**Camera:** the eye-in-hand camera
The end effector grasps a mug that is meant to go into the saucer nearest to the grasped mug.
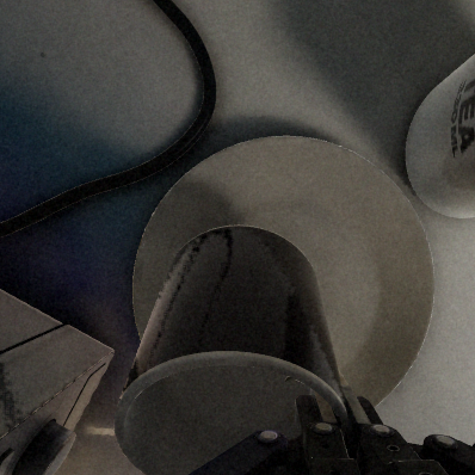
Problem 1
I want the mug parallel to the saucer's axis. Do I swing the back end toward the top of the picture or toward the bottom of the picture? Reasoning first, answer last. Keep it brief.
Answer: Leading end at [243, 296]
50 mm back along its center line: [239, 353]
If it were straight, that would be at [239, 312]
The difference has a component of 44.1 px toward the bottom of the picture
At about 2.11 px/mm, that's 44.1 / 2.11 = 20.9 mm
Its back end leans asin(20.9 / 50) = 25° that way, so its leading end points toward the top of the picture
So: up
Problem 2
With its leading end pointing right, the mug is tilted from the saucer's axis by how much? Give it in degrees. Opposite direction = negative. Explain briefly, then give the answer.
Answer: Leading end at [243, 296]
50 mm back along its center line: [239, 353]
If it were straight, that would be at [239, 312]
The difference has a component of 1.8 px left
At about 2.17 px/mm, that's 1.8 / 2.17 = 0.8 mm
Its back end leans asin(0.8 / 50) = 1° that way, so its leading end points right
So: 1
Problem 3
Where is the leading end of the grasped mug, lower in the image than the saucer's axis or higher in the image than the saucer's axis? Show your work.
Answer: Leading end at [243, 296], saucer at [284, 305]
Gap along the axis ≈ 19.0 mm
Pushed straight in, it lands at [244, 292]
Its miss has a component of 13.8 px toward the top of the picture
Scale that way ≈ 1.61 px/mm
Offset = 13.8 / 1.61 = 8.6 mm
So: higher
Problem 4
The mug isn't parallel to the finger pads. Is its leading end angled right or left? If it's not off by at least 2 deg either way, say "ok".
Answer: ok
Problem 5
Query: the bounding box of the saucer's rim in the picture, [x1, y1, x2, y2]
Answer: [136, 142, 430, 436]
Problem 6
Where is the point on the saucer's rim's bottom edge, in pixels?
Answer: [283, 437]
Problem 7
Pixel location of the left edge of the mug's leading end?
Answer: [167, 296]
